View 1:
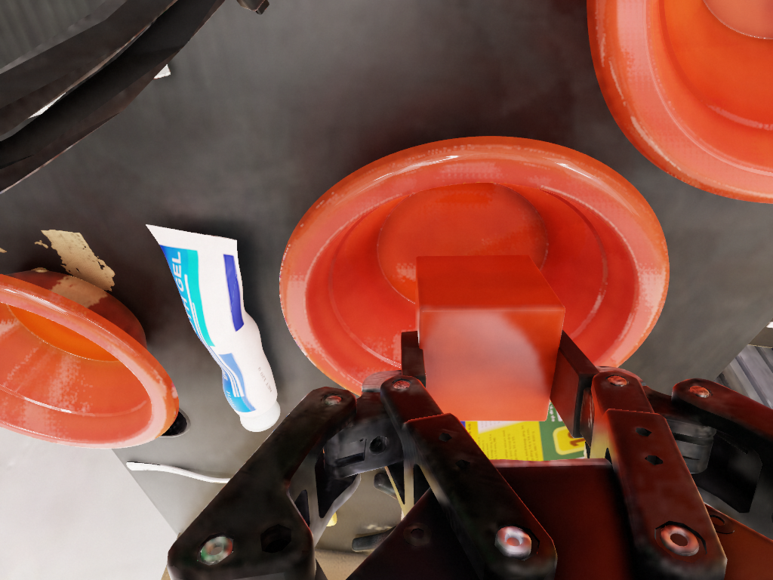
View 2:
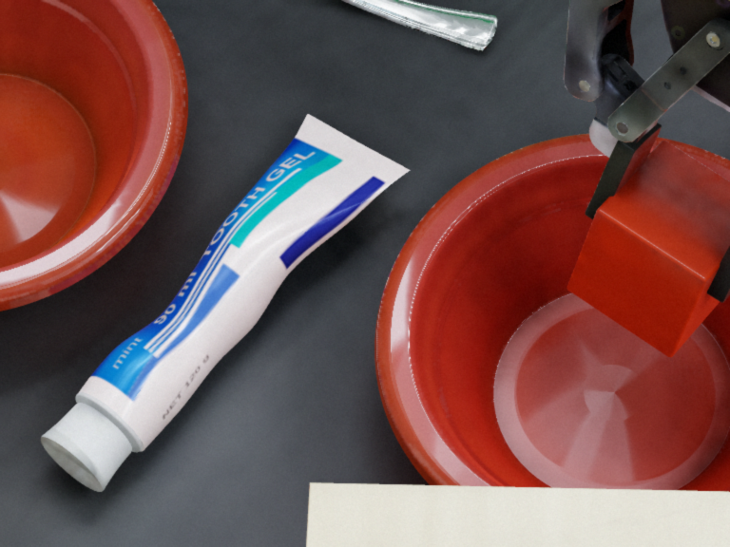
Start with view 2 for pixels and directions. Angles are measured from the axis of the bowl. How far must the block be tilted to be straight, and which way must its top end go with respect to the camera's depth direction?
13 degrees, top end toward the camera
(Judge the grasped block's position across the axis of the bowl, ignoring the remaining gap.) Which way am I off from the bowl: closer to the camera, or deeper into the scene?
Deeper into the scene.
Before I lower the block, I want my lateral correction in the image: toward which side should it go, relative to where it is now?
The left.
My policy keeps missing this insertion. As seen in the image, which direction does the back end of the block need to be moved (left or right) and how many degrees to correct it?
Left, 11 degrees
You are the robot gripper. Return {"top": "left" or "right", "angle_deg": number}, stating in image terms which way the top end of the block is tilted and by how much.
{"top": "right", "angle_deg": 11}
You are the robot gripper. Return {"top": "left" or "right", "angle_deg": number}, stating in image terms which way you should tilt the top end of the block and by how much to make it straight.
{"top": "left", "angle_deg": 11}
